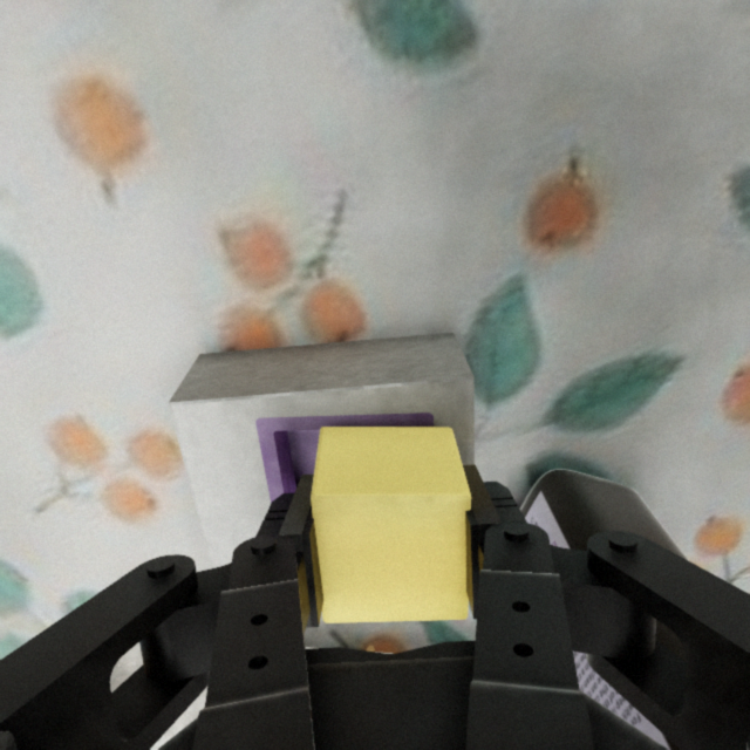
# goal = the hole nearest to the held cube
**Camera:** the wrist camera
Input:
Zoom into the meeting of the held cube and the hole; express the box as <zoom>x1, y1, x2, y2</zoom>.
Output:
<zoom>110, 240, 550, 680</zoom>
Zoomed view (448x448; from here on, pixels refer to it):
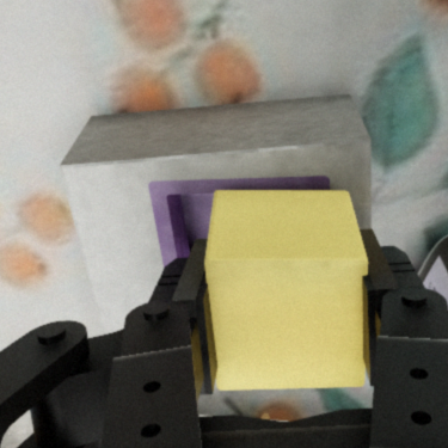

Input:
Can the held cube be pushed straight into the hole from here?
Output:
No. Swing the held cube's rear end 2° right and 4° farther from the camera, pivoting on its leading end. Shift the held cube 11 mm left and 3 mm farther from the camera. Then guide it straight in.

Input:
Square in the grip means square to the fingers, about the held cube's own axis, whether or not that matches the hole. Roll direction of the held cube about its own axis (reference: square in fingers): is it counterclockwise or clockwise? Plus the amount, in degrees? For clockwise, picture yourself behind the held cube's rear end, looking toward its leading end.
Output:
1° clockwise

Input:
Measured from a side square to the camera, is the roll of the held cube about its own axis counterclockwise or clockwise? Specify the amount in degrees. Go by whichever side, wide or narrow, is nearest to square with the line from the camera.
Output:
1° counterclockwise
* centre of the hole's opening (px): [247, 253]
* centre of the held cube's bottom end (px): [284, 248]
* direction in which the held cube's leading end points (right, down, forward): [0.00, -0.35, 0.94]
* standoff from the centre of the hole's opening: 3 mm
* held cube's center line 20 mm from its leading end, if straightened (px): [289, 295]
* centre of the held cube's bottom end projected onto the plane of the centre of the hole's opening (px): [284, 241]
